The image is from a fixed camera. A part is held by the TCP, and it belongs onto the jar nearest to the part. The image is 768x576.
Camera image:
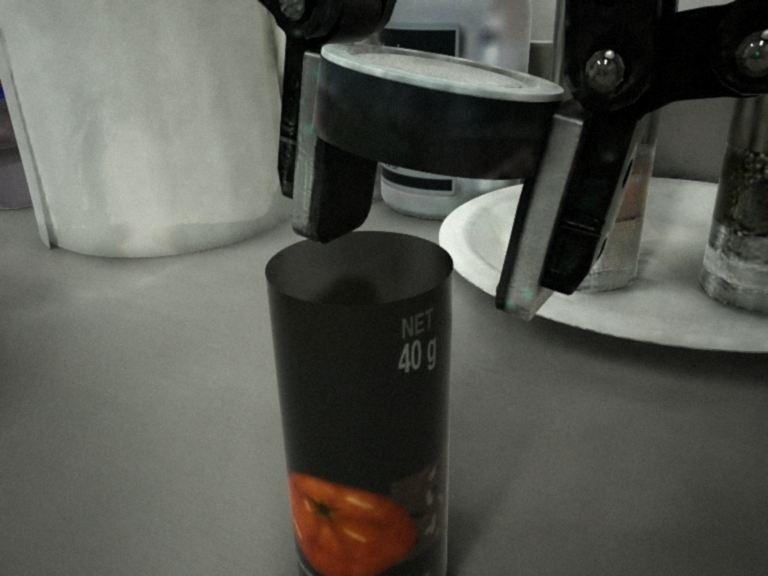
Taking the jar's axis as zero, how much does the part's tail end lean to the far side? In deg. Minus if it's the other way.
0
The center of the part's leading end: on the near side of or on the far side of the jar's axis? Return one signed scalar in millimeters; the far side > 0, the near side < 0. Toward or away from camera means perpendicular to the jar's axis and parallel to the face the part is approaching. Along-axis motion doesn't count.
-16.7
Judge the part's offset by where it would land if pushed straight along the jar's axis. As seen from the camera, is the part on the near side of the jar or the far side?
near
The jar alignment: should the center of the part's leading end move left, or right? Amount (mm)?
13.6 mm left
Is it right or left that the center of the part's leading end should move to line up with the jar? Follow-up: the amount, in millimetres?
13.6 mm left
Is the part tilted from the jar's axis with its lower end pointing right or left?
left
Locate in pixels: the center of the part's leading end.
(428, 142)
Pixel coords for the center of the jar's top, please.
(359, 263)
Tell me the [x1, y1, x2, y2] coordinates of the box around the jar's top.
[265, 230, 453, 305]
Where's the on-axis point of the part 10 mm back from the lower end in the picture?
(439, 83)
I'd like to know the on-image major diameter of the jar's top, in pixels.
188
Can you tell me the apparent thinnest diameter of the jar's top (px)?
74
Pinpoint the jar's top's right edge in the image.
(454, 261)
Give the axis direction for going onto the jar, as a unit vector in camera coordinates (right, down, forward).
[0.02, 0.90, 0.43]
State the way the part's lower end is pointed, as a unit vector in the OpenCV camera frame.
[-0.16, 0.89, 0.42]
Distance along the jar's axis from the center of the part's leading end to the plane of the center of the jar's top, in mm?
29.4 mm
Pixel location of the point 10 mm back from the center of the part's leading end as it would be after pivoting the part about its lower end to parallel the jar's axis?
(428, 82)
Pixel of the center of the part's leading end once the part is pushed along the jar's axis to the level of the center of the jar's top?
(427, 295)
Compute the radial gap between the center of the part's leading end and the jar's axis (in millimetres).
21.5
